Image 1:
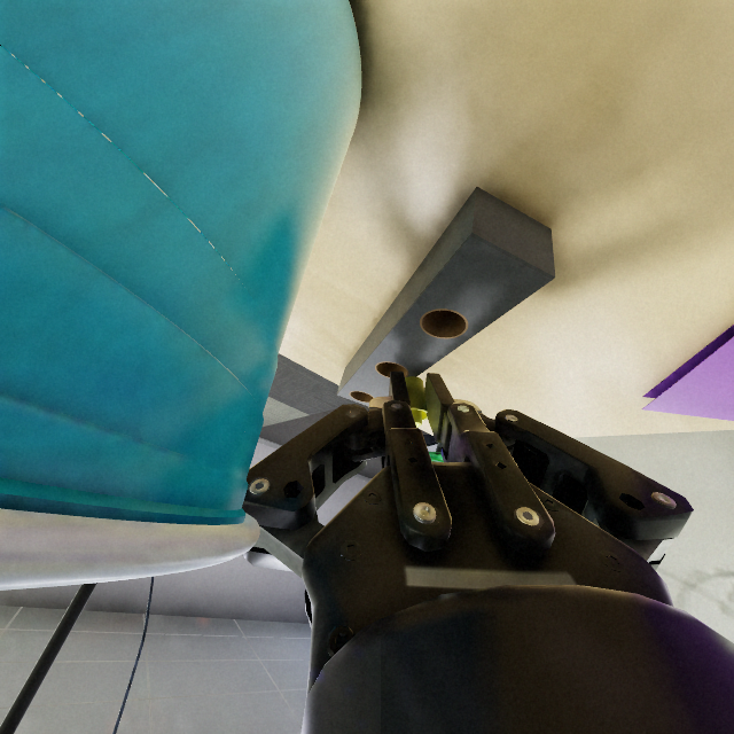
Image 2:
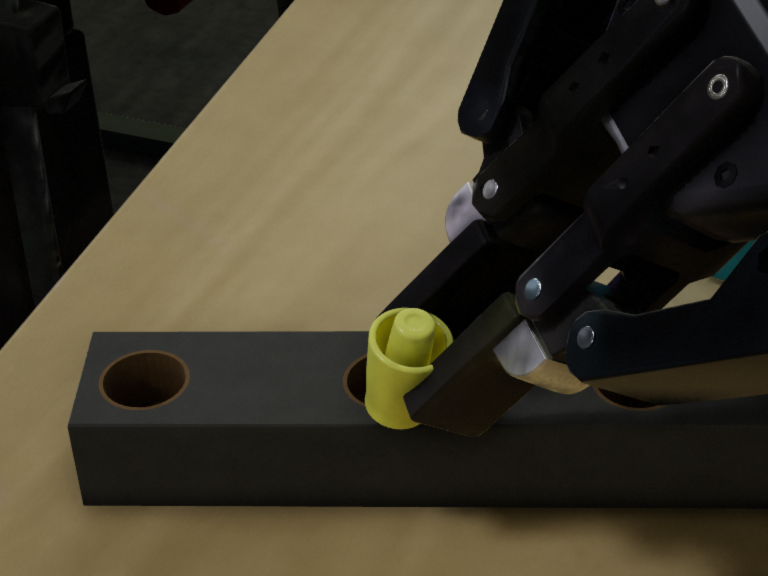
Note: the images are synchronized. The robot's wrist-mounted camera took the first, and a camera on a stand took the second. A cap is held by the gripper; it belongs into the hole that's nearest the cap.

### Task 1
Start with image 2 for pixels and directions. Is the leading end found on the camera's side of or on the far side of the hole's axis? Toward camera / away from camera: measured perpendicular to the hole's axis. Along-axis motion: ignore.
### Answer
camera's side

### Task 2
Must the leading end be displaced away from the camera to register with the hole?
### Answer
yes

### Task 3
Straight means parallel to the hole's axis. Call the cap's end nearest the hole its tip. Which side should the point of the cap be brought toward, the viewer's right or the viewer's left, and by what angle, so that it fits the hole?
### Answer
The viewer's right, 10°

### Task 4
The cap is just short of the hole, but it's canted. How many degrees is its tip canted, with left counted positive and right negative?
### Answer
+10°

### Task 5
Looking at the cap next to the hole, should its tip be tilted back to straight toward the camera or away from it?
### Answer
Its tip should be tilted back toward the camera.

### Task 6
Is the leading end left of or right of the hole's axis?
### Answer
right

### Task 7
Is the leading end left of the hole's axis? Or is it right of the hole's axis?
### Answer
right
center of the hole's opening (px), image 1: [391, 370]
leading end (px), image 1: [411, 383]
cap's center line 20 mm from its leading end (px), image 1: [413, 412]
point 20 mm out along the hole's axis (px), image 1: [384, 399]
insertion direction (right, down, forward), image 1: [0.24, -0.86, 0.46]
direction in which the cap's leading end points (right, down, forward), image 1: [0.03, -0.82, 0.57]
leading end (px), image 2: [397, 403]
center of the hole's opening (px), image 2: [388, 379]
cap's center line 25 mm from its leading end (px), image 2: [413, 331]
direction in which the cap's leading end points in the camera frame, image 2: [-0.13, 0.66, 0.73]
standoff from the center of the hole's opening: 4.4 mm
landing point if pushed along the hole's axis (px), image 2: [397, 418]
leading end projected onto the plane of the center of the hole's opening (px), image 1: [412, 376]

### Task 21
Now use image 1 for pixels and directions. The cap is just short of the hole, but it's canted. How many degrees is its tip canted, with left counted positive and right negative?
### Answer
+12°

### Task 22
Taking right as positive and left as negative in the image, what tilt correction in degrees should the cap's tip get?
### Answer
12°

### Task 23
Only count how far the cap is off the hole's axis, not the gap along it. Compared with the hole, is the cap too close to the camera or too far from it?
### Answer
Too far

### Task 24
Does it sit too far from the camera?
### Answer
Yes.
